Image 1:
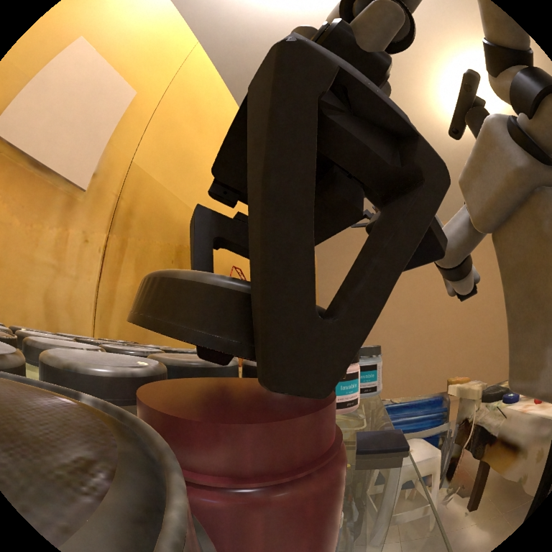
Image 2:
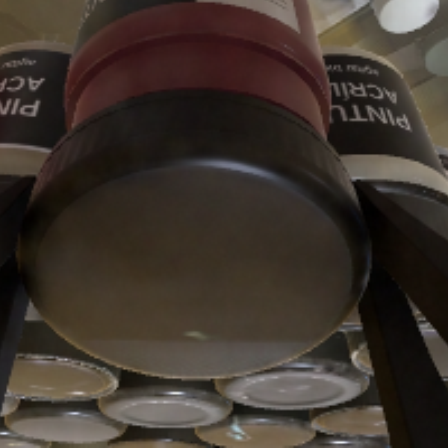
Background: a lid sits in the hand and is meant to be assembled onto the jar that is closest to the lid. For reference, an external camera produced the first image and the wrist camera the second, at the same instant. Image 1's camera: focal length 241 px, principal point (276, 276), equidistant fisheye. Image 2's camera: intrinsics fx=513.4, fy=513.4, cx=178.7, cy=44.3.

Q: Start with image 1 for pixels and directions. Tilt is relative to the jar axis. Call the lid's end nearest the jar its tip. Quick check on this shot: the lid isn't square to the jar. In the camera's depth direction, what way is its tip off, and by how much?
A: Toward the camera, 4°
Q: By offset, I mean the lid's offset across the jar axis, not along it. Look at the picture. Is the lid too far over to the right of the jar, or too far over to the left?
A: left
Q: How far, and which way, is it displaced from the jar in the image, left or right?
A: 1 mm left
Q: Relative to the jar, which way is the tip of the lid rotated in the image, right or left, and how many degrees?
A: Left, 14 degrees
